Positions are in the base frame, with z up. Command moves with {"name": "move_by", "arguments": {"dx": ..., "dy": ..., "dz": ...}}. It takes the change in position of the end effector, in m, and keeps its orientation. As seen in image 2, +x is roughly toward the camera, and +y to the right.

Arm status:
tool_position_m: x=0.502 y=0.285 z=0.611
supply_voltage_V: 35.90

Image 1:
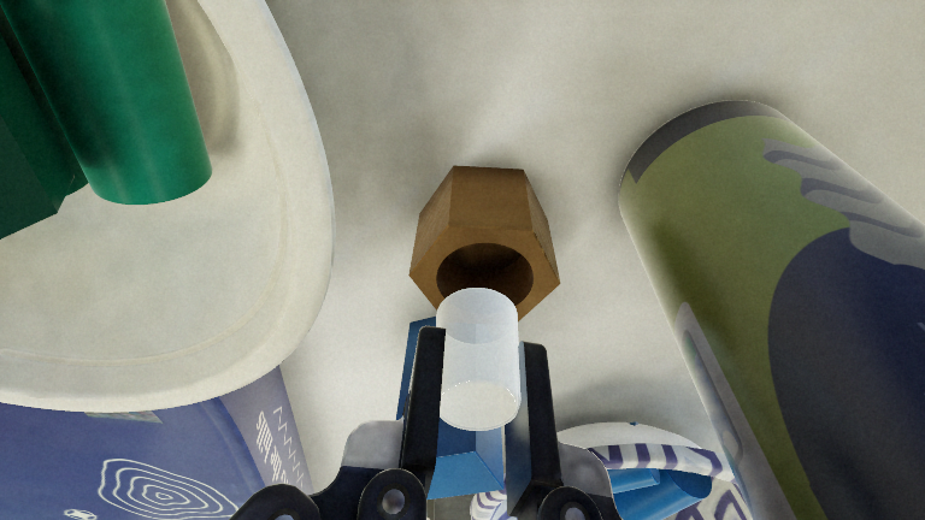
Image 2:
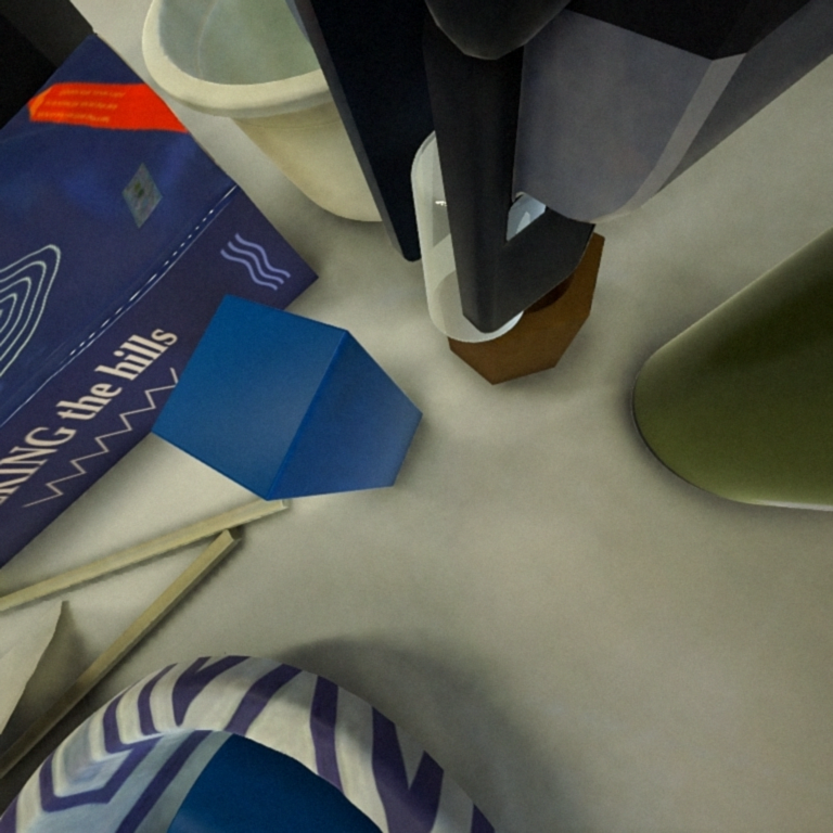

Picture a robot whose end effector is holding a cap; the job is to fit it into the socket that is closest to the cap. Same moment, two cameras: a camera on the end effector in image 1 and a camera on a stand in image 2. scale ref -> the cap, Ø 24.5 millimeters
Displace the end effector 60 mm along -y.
{"name": "move_by", "arguments": {"dx": 0.000, "dy": -0.060, "dz": 0.000}}

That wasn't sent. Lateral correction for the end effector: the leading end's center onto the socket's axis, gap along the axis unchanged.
{"name": "move_by", "arguments": {"dx": -0.009, "dy": 0.012, "dz": 0.000}}
